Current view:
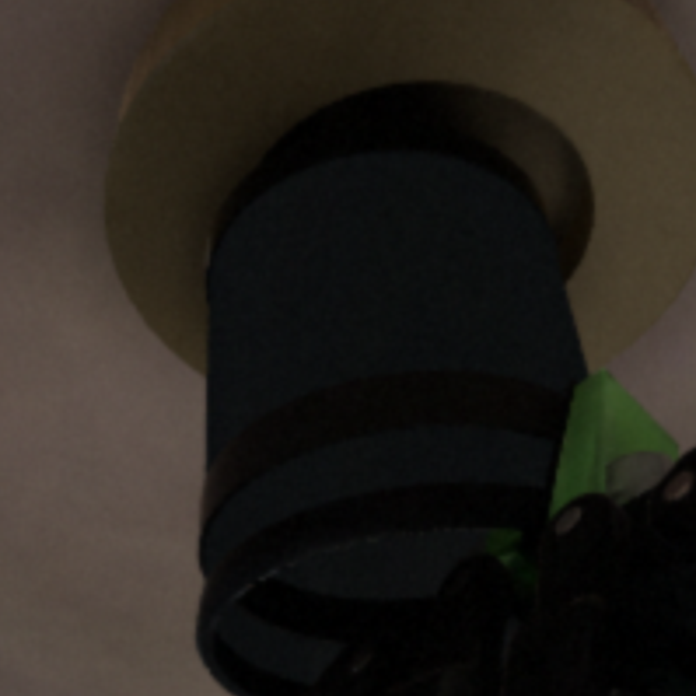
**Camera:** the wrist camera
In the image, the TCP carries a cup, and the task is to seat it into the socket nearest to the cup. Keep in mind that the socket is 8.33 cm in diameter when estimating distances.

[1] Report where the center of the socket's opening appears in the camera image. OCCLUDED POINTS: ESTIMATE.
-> (418, 233)
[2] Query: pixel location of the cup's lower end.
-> (380, 260)
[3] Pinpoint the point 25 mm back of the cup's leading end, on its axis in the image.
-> (390, 339)
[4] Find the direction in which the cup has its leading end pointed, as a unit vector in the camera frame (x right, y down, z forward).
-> [-0.12, -0.63, 0.77]
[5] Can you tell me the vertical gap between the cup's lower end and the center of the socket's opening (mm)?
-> 4
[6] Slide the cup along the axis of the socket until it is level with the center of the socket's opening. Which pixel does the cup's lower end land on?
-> (379, 248)
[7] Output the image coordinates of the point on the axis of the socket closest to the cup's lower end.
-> (420, 245)
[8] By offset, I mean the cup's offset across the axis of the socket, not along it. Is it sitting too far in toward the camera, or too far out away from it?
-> Too far out away from it
